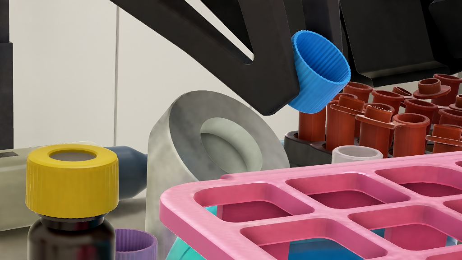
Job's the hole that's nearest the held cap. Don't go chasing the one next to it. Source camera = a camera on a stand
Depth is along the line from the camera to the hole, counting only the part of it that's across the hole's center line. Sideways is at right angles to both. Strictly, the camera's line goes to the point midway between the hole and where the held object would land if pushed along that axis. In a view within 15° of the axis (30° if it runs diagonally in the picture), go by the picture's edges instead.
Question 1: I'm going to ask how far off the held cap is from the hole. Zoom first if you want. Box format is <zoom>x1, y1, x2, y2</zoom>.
<zoom>150, 0, 380, 230</zoom>
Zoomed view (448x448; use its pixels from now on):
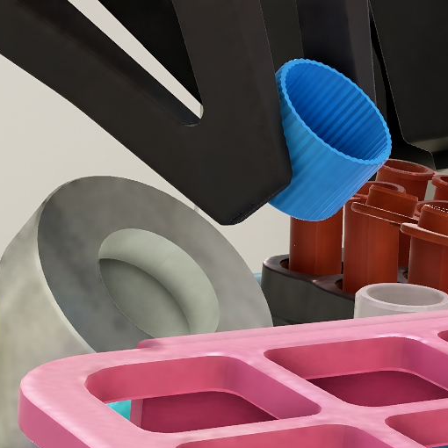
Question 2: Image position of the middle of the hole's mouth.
[159, 286]
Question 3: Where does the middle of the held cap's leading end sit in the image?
[281, 170]
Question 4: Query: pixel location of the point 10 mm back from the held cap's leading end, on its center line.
[320, 128]
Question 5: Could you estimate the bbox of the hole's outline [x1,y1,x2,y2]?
[97, 228, 219, 345]
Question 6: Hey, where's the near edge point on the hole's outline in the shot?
[128, 319]
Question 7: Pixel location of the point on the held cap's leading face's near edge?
[256, 197]
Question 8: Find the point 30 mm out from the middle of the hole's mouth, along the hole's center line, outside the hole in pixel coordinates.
[263, 174]
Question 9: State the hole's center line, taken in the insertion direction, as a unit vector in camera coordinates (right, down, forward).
[-0.54, 0.59, 0.60]
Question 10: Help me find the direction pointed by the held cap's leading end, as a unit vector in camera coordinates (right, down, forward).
[-0.54, 0.60, 0.59]
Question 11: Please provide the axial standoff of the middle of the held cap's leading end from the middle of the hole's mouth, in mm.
33.2
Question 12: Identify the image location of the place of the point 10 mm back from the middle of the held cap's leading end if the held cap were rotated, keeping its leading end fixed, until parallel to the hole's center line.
[319, 129]
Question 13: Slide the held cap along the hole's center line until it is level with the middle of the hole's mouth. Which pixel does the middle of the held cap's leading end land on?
[165, 294]
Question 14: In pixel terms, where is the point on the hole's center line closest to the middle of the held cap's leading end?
[274, 161]
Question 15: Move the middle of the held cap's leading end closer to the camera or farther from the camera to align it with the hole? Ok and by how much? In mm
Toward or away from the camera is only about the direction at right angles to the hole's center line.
0.5 mm farther
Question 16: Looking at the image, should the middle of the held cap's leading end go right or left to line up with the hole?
left
